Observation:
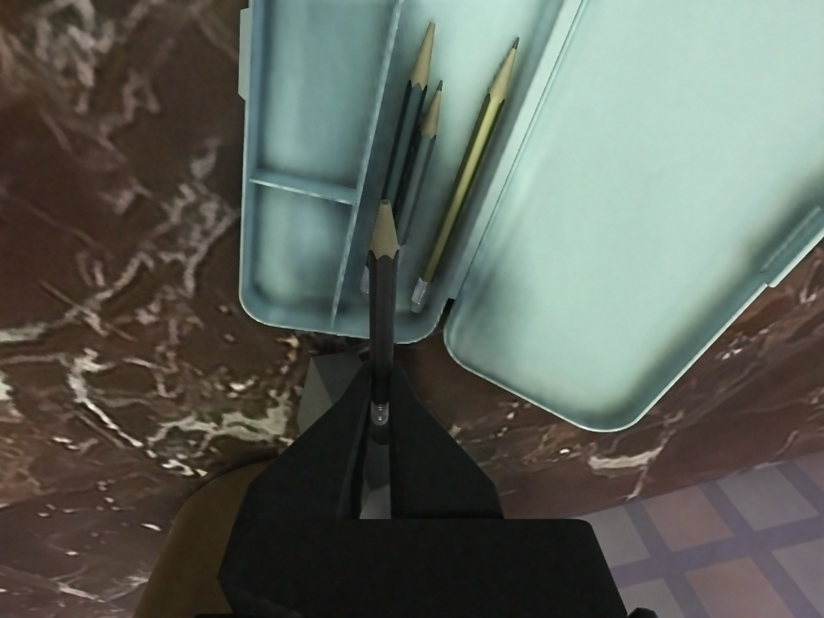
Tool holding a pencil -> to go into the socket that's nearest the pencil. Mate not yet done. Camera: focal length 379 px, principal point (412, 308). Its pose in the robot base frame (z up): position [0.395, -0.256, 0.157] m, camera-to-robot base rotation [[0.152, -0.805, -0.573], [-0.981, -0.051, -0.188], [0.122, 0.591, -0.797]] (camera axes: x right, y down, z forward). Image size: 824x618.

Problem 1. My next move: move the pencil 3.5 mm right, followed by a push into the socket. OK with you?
Not yet. Swing the pencil's back end 10° right and 16° away from the camera, pivoting on its leading end. Then make that move, and guide it straight in.
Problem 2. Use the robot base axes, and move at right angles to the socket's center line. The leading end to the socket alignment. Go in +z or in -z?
+z
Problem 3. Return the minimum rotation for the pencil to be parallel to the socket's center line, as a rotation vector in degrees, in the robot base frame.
[2, 10, -15]
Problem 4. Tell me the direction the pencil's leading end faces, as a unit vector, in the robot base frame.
[-0.98, -0.10, -0.18]
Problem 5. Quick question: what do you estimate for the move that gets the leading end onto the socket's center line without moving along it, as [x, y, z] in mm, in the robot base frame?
[-0.5, -3.0, 1.8]
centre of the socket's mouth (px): (381, 434)
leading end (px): (379, 418)
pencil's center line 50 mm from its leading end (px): (381, 349)
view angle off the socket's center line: 39°
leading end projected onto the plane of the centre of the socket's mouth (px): (374, 431)
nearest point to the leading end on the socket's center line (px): (386, 422)
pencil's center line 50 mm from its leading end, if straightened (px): (415, 332)
